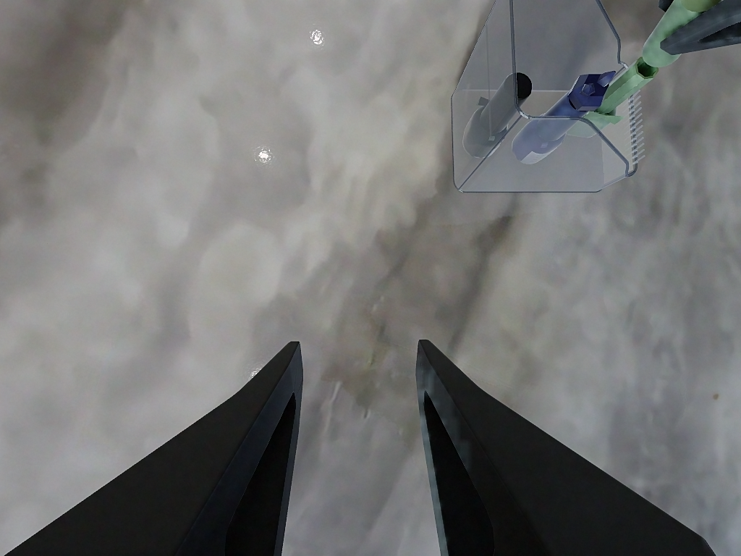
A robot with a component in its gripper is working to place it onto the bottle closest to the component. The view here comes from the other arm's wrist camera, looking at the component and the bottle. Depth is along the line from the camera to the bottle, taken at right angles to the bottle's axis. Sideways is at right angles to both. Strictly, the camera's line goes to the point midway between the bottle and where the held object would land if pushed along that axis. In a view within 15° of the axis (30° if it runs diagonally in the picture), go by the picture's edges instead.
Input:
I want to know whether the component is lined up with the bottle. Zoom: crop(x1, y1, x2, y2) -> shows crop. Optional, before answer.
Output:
crop(571, 0, 741, 170)
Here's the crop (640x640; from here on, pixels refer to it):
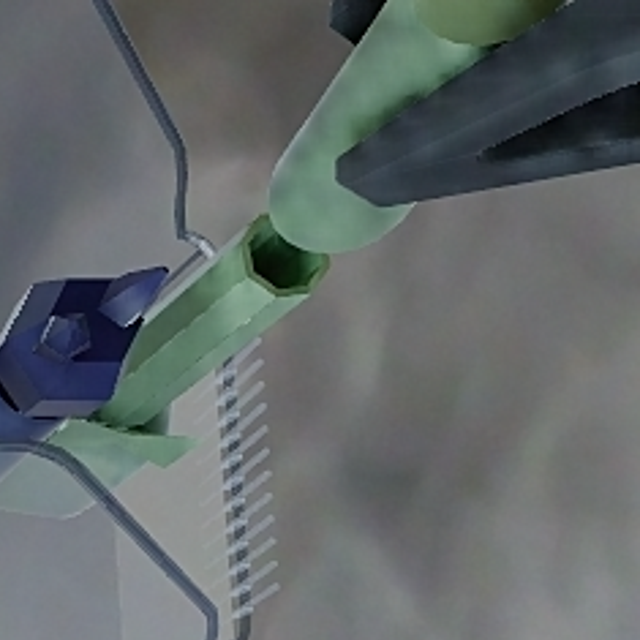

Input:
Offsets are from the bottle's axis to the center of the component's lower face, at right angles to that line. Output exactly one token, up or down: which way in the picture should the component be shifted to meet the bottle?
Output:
down

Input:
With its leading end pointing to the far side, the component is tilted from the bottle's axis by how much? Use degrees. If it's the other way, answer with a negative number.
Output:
18

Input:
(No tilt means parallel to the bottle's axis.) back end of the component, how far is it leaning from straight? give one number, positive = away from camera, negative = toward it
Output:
-18°

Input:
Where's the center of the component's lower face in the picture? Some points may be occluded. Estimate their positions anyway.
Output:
[341, 189]

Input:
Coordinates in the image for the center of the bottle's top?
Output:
[285, 253]

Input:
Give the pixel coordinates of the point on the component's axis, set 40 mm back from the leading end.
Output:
[465, 15]

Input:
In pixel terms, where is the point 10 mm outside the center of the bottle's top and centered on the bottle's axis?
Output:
[331, 214]

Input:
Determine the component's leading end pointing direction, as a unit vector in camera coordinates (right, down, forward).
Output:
[0.31, 0.01, 0.95]

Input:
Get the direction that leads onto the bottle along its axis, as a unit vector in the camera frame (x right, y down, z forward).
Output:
[-0.04, 0.08, 1.00]

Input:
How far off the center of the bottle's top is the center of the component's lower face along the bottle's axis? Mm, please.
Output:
14.8 mm

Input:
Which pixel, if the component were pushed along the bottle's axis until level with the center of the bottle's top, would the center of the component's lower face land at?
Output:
[272, 247]
